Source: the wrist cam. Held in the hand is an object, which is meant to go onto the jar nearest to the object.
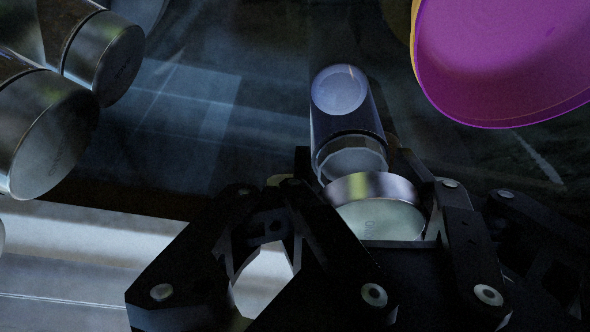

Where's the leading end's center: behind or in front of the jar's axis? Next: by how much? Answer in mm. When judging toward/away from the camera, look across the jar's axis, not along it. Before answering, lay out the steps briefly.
Leading end at (364, 205), jar at (352, 174)
Gap along the axis ≈ 34.2 mm
Pushed straight on, it lands at (355, 152)
Its miss has a component of 20.9 px toward the viewer
Scale that way ≈ 1.42 px/mm
Offset = 20.9 / 1.42 = 14.7 mm
Answer: 14.7 mm in front

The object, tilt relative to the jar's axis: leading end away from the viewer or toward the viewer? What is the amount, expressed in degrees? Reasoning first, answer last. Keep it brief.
If it were straight, the object would be seen about 50° from end-on
It's seen about 55° from end-on
Its rear end leans 55 - 50 = 5° away from the viewer, so its leading end points toward the viewer
Answer: 5° toward
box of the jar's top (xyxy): [317, 147, 387, 197]
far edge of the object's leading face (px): (368, 231)
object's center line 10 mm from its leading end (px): (368, 225)
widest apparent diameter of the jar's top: 71 px
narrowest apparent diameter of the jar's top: 50 px
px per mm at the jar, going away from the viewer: 1.3
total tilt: 5°
